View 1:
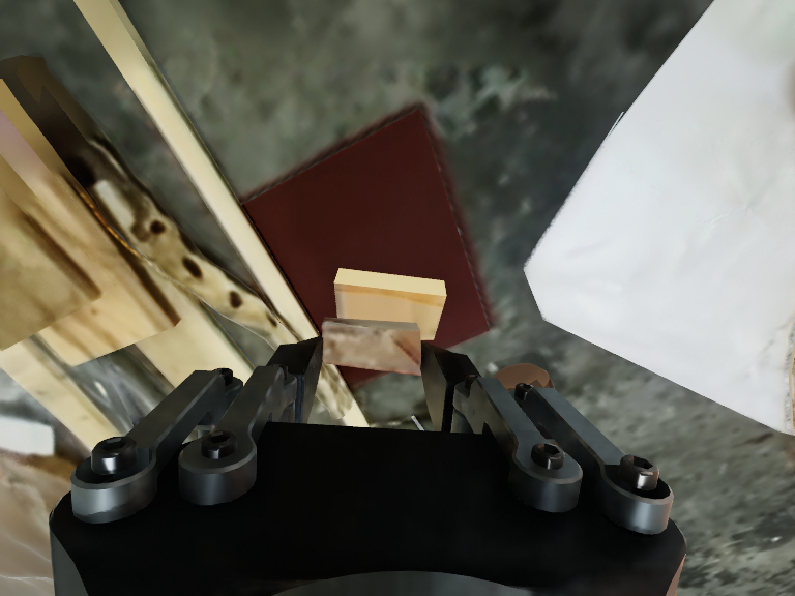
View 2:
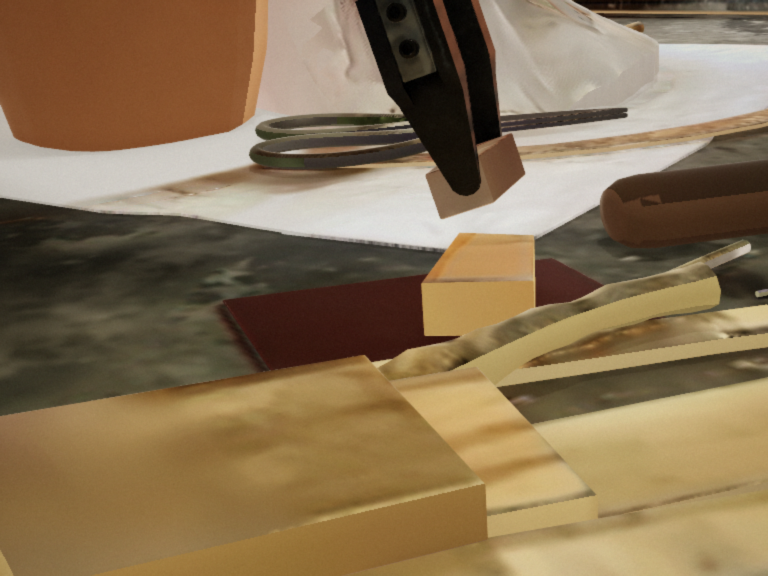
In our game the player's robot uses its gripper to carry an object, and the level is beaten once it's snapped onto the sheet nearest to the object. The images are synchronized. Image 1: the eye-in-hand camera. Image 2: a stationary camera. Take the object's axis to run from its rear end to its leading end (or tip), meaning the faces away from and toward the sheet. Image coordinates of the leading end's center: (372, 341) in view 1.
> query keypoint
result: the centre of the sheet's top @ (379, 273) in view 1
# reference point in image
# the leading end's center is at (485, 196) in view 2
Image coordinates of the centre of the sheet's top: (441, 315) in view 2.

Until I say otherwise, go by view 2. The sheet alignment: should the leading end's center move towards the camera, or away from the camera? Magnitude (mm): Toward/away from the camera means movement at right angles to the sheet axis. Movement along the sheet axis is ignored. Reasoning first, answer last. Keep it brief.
View 2: leading end at (485, 196), sheet at (441, 315)
View 1: leading end at (372, 341), sheet at (379, 273)
Let g be the gap along the axis, d the offset away from view 2's camera, and s the offset to the right in view 2
s ≈ 14.8 mm
In view 2 it looks 34.5 mm out along the axis: 0.94 g + 0.34 d - 0.01 s = 34.5
In view 1 it looks 1.2 mm across the axis (right is positive): 0.97 d + 0.24 s = 1.2
Solving: g = 37.7 mm, d = -2.4 mm
Final answer: 2.4 mm away

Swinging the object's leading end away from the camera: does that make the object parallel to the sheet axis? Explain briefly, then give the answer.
If it were straight, the object would be seen about 76° from end-on
It's seen about 83° from end-on
Its rear end leans 83 - 76 = 7° away from the camera, so its leading end points towards the camera
Final answer: yes

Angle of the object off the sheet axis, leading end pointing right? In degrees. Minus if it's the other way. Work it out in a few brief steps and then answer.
Leading end at (485, 196)
10 mm back along its center line: (474, 164)
If it were straight, that would be at (483, 163)
The difference has a component of 9.6 px left
At about 3.41 px/mm, that's 9.6 / 3.41 = 2.8 mm
Its rear end leans asin(2.8 / 10) = 16° that way, so its leading end points right
Final answer: +16
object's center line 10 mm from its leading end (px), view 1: (373, 348)
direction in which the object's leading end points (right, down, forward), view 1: [-0.07, -0.20, 0.98]
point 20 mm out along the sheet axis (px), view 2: (438, 253)
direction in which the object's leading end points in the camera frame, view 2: [0.33, 0.93, 0.16]
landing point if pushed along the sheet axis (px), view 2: (490, 316)
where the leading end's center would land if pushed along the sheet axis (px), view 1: (378, 299)
